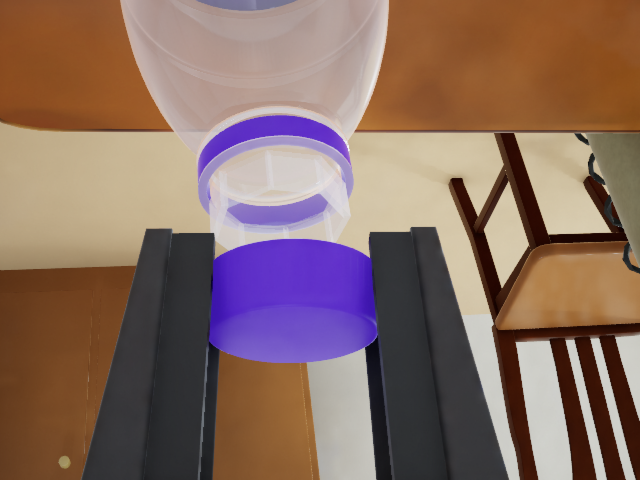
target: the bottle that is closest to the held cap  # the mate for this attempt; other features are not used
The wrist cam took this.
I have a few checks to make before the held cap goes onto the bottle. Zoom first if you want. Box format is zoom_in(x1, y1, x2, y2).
zoom_in(160, 110, 450, 400)
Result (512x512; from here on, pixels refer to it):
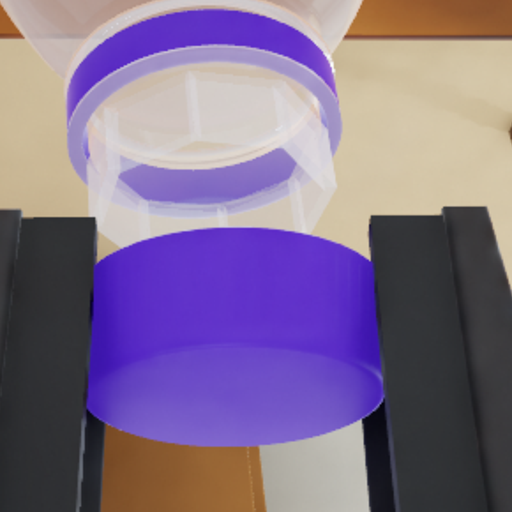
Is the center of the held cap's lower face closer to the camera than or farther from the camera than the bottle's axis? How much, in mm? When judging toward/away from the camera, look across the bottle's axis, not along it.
Farther, 1 mm
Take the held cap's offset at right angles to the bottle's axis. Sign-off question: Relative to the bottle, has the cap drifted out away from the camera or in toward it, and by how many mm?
Out away from the camera, 1 mm
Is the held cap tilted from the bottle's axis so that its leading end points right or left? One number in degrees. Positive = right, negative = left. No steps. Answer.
5
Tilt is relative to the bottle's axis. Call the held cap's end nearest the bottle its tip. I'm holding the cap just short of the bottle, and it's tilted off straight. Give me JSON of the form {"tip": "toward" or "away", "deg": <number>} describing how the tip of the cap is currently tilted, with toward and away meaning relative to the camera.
{"tip": "toward", "deg": 5}
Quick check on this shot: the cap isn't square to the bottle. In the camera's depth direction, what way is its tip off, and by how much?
Toward the camera, 5°
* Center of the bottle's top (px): (212, 206)
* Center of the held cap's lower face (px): (233, 296)
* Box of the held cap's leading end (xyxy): [78, 225, 387, 353]
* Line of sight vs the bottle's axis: 56°
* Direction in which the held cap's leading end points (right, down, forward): [-0.03, -0.89, 0.46]
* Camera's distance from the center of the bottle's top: 14.5 cm
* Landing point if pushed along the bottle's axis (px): (223, 210)
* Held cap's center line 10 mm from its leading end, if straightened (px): (242, 380)
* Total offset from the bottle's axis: 2 mm
